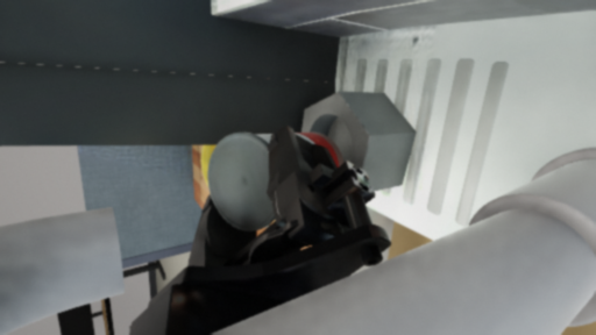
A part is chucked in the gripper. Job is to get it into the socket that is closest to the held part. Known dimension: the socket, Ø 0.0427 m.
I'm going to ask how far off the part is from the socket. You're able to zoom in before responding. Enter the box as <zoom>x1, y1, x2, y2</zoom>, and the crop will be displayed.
<zoom>160, 50, 410, 300</zoom>
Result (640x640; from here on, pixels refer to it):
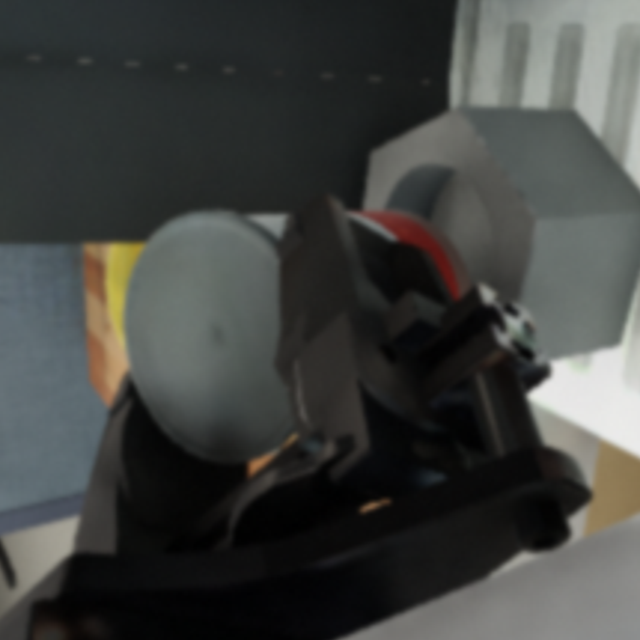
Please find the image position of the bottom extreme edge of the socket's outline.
(441, 339)
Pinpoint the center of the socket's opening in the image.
(431, 252)
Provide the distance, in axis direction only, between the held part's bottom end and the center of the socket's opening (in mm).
14.0
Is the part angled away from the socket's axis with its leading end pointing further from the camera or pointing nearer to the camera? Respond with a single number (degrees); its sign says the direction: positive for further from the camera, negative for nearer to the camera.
23
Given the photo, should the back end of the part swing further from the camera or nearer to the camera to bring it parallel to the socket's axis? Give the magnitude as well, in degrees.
23° further
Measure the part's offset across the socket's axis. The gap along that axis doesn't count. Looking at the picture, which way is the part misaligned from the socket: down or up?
Down
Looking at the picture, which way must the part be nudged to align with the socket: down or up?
Up
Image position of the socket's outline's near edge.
(493, 243)
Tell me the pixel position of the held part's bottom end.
(392, 298)
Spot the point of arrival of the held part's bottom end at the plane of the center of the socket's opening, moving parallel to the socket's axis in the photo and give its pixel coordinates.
(438, 292)
